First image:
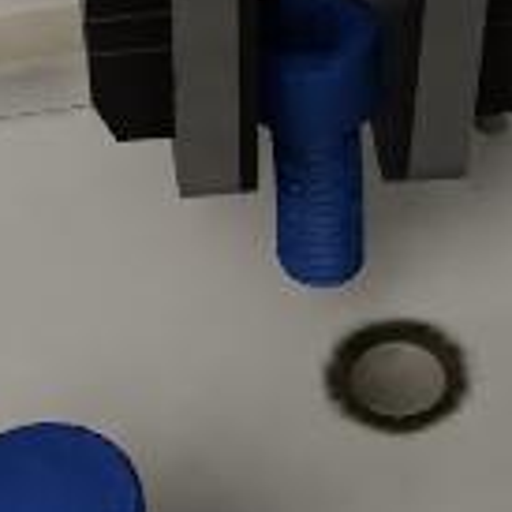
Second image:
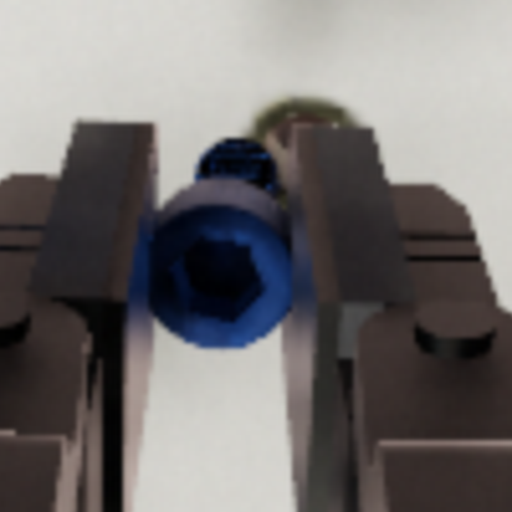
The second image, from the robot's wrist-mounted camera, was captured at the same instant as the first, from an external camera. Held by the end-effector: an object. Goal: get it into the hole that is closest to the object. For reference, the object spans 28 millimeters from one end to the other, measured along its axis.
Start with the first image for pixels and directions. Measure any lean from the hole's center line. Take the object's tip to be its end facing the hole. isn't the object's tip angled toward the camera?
yes
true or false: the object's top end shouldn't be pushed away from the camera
true
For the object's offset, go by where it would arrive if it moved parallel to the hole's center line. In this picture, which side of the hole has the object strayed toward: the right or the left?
It has strayed toward the left.
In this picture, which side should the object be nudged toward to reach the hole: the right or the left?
It should be nudged toward the right.
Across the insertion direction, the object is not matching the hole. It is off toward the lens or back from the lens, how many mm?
Back from the lens, 3.4 mm.
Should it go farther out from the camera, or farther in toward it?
Farther in toward the camera, 3.4 mm.
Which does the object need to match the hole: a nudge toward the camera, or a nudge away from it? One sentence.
It needs a nudge toward the camera.
